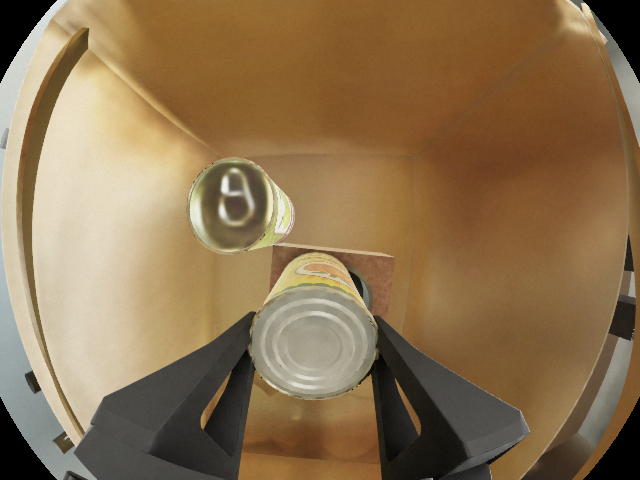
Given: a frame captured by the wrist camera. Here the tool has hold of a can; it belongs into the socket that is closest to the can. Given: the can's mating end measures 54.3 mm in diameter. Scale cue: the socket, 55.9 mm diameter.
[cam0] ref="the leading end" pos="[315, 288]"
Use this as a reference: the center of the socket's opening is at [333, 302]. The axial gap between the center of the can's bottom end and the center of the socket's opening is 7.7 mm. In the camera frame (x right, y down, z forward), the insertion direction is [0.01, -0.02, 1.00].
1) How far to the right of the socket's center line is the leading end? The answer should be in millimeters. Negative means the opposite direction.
-14
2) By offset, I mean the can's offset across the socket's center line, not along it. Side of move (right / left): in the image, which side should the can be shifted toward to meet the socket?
Right
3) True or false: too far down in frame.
False
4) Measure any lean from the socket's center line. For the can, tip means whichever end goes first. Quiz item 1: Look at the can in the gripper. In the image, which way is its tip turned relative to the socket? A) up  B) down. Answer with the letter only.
A
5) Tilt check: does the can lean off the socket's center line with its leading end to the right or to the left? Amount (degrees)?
Left, 1 deg
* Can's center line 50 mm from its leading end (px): [314, 314]
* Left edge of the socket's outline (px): [297, 302]
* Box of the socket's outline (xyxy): [297, 267, 368, 335]
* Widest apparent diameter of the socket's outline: 71 px
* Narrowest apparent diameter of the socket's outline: 67 px
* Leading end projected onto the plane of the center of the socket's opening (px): [315, 286]
